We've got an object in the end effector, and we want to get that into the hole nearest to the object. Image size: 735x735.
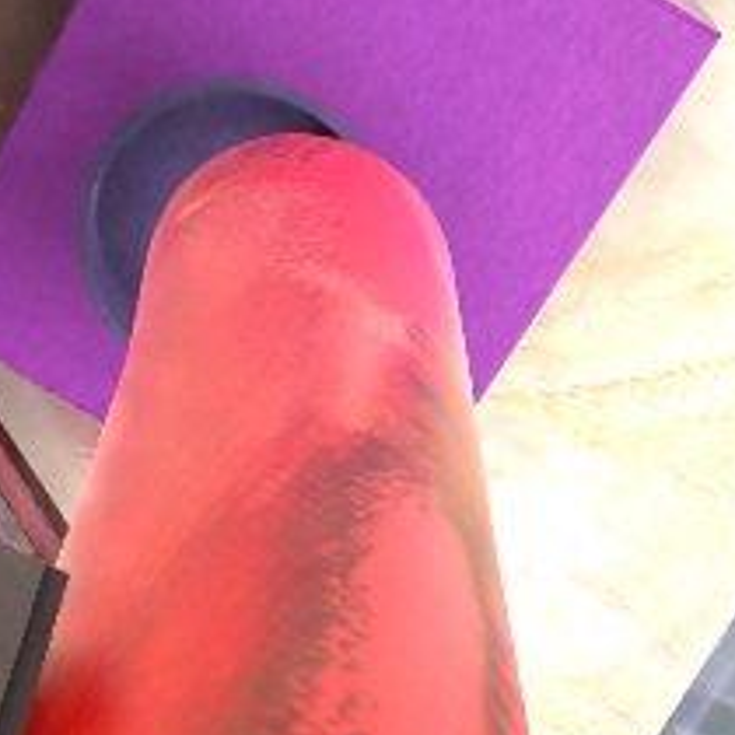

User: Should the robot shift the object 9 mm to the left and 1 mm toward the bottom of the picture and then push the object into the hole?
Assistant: Yes. It's already straight, so go ahead.
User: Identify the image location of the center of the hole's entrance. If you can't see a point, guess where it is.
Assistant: (234, 240)
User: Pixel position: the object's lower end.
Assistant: (298, 286)
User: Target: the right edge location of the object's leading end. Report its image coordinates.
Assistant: (454, 290)
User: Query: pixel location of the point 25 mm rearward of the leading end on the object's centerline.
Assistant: (291, 344)
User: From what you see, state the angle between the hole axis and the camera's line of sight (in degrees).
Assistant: 15°
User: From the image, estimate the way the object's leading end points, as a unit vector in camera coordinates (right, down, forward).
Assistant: [0.09, -0.46, 0.88]
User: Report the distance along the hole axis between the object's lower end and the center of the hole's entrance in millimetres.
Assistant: Unclear when looking along the axis: about 18 to 51 mm. A look from the side would help.
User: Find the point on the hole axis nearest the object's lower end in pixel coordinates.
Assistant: (224, 292)
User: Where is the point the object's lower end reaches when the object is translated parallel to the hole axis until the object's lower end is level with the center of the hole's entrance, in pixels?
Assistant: (304, 235)
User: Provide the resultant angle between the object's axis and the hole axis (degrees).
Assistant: 1°
